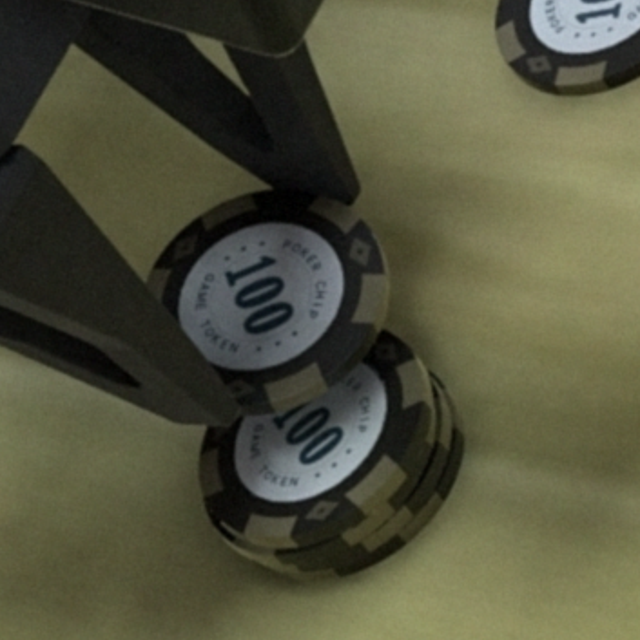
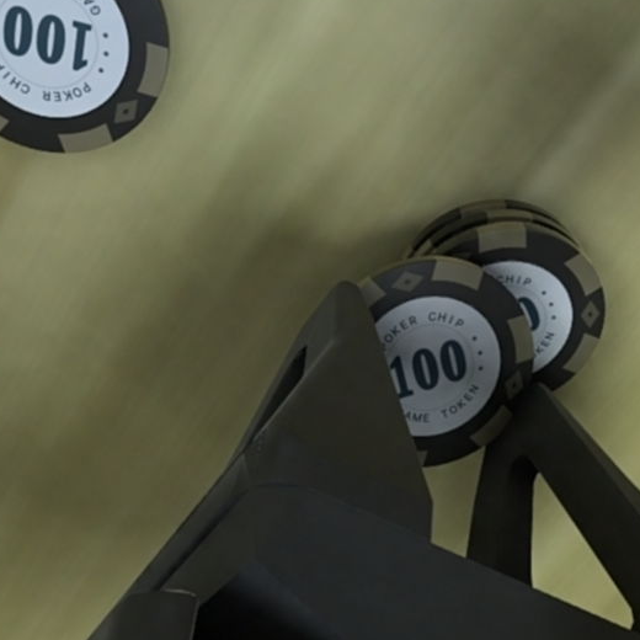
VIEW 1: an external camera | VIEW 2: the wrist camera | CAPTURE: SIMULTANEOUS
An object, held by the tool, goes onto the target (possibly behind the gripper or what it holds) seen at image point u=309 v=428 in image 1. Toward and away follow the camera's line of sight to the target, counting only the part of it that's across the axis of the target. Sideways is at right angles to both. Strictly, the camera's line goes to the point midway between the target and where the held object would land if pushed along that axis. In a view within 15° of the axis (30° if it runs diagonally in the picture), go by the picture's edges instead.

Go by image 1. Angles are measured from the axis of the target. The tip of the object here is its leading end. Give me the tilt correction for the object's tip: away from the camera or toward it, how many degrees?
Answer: Toward the camera, 12°
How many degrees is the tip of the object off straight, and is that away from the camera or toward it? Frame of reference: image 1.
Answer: 12°, away from the camera
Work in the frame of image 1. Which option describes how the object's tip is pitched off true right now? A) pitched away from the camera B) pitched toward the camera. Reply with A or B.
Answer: A
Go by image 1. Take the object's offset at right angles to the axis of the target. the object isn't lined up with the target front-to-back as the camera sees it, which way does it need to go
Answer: forward, toward the camera
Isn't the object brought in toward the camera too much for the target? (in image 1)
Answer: No
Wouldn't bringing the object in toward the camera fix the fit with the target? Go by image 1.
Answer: Yes
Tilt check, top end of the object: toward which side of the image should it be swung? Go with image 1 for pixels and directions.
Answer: Left
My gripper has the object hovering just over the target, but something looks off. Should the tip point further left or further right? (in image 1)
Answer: Further right.
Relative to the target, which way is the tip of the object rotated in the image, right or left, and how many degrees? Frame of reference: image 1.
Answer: Left, 7 degrees
